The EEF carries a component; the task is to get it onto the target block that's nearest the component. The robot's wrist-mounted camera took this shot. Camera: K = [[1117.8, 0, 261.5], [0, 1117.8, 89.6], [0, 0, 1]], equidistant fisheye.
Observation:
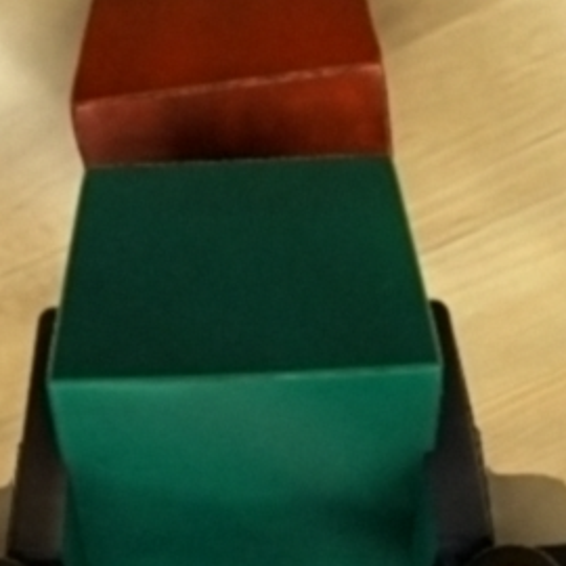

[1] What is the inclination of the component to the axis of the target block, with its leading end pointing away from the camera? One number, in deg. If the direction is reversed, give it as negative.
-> 1

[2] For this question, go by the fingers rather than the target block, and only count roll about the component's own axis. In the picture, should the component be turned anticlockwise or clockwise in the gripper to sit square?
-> clockwise

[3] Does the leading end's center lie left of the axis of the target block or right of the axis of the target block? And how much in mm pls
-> left, 0.5 mm

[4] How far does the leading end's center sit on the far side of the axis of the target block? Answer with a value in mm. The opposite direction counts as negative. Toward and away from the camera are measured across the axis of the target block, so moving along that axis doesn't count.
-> -0.2

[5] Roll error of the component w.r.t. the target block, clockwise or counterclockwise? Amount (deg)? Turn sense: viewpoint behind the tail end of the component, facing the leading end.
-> clockwise, 6°

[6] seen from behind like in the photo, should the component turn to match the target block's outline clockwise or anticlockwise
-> anticlockwise
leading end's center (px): (245, 282)
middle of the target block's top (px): (246, 212)
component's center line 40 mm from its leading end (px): (251, 480)
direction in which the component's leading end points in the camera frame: [-0.03, -0.49, 0.87]
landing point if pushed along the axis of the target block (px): (244, 211)
